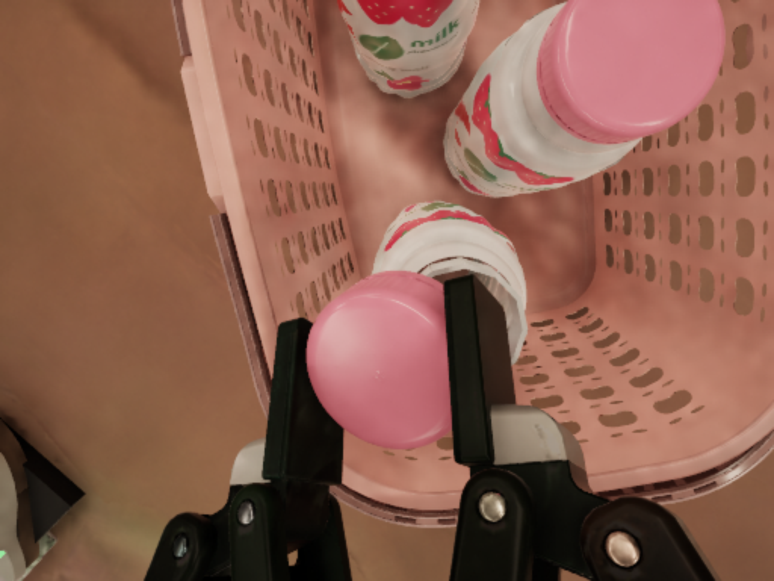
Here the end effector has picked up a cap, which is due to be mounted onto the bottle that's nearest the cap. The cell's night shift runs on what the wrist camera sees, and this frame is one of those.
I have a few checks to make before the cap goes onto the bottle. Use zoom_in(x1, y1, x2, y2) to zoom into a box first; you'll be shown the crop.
zoom_in(210, 110, 650, 550)
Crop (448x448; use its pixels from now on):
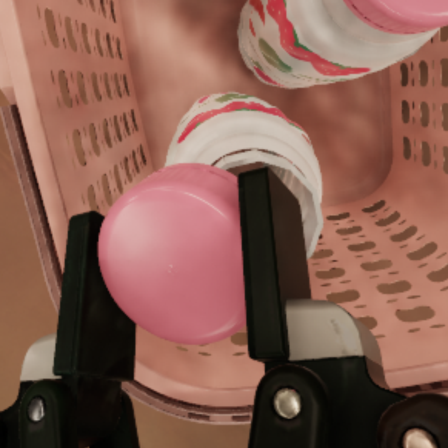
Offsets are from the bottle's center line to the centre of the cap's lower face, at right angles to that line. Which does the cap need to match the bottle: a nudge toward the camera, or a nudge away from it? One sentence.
It needs a nudge toward the camera.
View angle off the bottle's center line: 15 deg
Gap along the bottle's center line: 8.6 mm
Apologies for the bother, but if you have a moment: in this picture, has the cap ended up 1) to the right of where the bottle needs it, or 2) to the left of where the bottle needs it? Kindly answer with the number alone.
2
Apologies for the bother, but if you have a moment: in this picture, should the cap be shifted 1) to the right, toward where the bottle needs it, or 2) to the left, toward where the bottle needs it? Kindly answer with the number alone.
1
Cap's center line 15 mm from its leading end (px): (175, 267)
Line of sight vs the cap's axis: 31 deg
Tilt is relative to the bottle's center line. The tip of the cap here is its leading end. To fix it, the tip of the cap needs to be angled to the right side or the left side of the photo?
It needs to be angled to the left side.
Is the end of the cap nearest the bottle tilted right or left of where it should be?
right
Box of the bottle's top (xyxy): [191, 156, 322, 283]
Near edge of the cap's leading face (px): (183, 162)
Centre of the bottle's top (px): (256, 221)
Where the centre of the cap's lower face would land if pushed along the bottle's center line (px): (198, 231)
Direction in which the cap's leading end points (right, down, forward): [0.36, -0.29, 0.88]
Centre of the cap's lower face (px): (197, 241)
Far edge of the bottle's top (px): (264, 283)
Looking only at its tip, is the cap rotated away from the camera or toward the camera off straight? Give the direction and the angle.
Toward the camera, 5°
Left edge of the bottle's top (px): (191, 230)
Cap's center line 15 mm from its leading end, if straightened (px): (196, 261)
